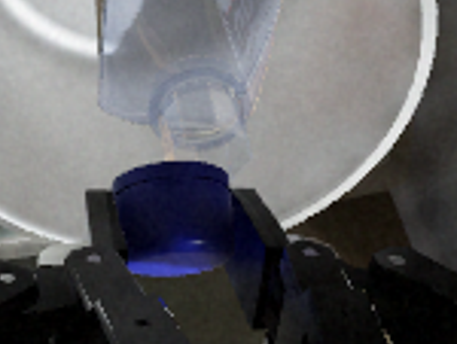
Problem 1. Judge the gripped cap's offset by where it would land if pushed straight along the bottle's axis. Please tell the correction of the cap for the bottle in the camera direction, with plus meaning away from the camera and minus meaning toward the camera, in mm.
+5.2 mm

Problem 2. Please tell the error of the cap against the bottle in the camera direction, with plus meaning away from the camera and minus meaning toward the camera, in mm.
-5.2 mm

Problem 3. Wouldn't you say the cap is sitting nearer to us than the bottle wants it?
Yes

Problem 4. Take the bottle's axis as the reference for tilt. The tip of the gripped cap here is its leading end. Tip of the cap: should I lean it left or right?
Left.

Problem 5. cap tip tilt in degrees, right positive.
3

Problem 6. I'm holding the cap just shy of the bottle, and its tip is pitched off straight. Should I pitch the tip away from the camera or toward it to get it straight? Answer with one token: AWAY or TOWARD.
AWAY

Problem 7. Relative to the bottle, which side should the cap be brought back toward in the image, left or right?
Right
